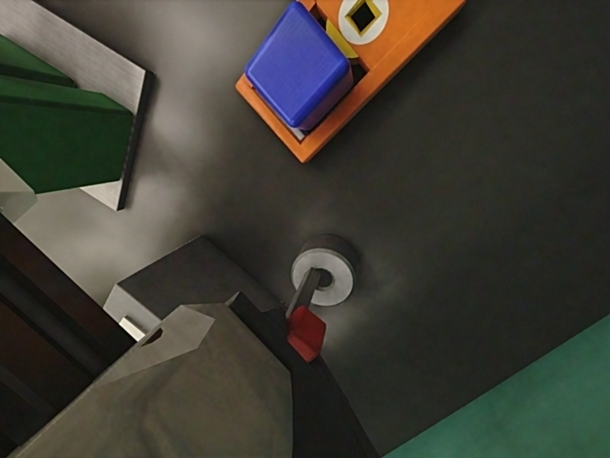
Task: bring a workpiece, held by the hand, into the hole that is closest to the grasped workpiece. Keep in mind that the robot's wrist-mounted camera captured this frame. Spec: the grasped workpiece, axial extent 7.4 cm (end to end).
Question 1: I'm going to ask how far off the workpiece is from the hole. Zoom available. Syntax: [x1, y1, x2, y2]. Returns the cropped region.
[270, 210, 370, 310]
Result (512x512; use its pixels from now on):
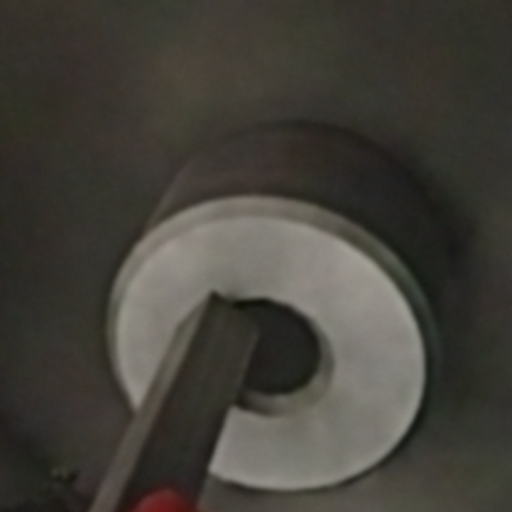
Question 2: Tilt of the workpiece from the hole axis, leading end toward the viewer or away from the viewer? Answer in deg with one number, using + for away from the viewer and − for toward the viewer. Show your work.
If it were straight, the workpiece would be seen about 32° from end-on
It's seen about 33° from end-on
Its rear end leans 33 - 32 = 1° away from the viewer, so its leading end points toward the viewer
Answer: -1
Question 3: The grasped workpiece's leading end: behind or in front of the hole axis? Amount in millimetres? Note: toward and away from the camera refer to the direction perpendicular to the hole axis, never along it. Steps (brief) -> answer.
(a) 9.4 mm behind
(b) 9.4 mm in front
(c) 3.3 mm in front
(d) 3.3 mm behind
Leading end at [219, 324], hole at [266, 358]
Gap along the axis ≈ 1.7 mm
Pushed straight in, it lands at [221, 318]
Its miss has a component of 21.6 px toward the viewer
Scale that way ≈ 6.63 px/mm
Offset = 21.6 / 6.63 = 3.3 mm
Answer: c
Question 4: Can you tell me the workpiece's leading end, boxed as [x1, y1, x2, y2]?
[176, 285, 262, 363]
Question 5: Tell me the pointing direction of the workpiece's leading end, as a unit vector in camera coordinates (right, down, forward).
[0.24, -0.35, 0.91]
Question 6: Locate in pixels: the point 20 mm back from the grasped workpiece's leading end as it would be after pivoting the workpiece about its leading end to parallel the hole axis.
[183, 412]
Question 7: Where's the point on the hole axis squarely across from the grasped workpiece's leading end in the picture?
[264, 365]
